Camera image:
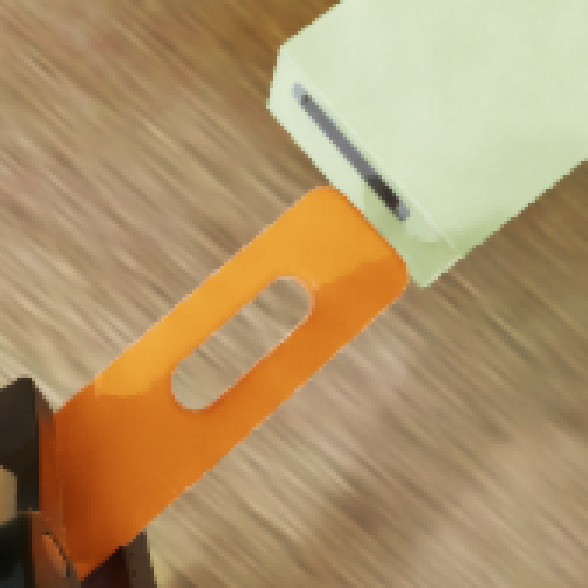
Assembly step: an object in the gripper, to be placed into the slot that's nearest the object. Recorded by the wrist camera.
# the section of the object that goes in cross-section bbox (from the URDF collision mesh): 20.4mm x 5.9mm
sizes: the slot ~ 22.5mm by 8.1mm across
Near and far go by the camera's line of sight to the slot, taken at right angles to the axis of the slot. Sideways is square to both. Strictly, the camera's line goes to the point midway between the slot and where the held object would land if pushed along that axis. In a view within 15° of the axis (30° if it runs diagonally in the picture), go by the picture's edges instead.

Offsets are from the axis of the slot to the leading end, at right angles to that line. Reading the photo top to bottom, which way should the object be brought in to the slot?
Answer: Toward the top

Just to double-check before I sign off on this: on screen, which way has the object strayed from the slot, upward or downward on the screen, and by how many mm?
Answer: Downward, 11.1 mm

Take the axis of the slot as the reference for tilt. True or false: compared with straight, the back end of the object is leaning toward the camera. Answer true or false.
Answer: true

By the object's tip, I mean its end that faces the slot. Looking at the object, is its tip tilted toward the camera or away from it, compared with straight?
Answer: away

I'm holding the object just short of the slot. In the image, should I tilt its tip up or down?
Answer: Down

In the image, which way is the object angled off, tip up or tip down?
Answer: Tip up
